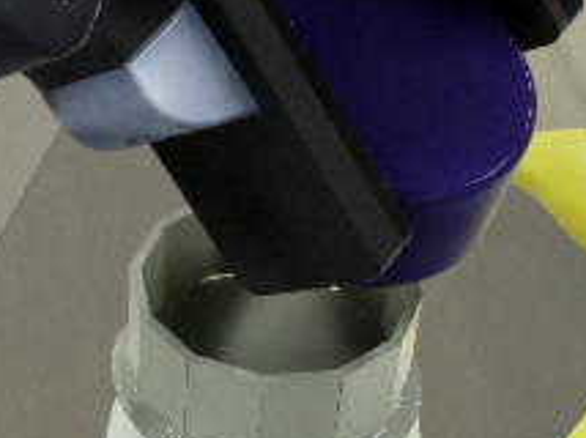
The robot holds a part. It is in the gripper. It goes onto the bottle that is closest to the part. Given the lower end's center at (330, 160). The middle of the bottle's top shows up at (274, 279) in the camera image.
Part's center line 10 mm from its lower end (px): (353, 109)
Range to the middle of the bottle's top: 22.0 cm
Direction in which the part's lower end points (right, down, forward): [-0.07, 0.57, 0.82]
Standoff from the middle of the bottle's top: 8.7 mm
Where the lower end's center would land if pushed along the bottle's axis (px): (324, 211)
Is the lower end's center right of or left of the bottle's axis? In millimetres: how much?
Right, 5.4 mm
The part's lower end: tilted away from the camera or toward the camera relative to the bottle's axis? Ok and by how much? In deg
Away, 10 degrees
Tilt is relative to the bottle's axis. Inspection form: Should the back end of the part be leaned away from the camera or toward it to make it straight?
The back end should be leaned 10° away from the camera.
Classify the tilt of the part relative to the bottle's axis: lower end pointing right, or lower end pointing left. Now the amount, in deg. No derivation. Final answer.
Left, 11 degrees
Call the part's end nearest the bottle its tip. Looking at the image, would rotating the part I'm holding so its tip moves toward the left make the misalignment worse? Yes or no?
Yes
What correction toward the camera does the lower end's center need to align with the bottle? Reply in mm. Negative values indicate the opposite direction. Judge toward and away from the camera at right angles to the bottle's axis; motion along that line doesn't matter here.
14.1
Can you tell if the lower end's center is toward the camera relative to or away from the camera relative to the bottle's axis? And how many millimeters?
Away, 14.1 mm
